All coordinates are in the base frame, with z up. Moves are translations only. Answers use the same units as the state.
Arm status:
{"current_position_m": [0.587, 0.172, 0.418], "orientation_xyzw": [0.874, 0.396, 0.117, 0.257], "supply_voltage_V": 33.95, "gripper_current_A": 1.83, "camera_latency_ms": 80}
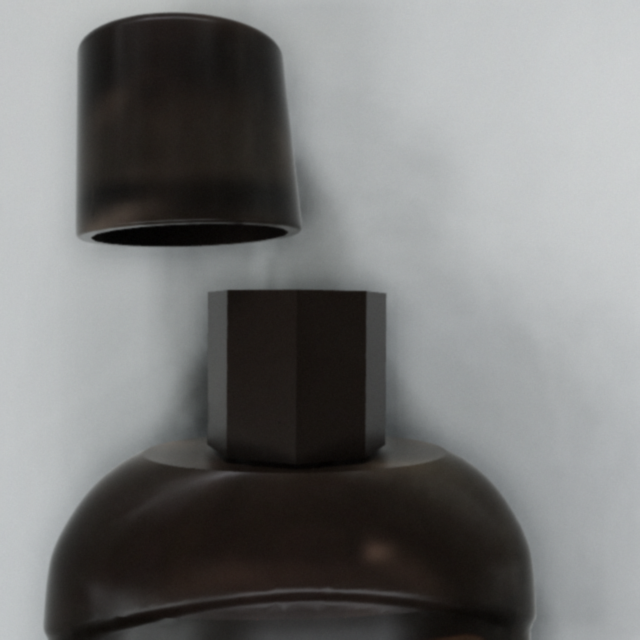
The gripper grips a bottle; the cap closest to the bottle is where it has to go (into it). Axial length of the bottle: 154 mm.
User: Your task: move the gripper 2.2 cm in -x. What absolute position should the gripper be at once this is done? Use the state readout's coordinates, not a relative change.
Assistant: [0.565, 0.172, 0.418]
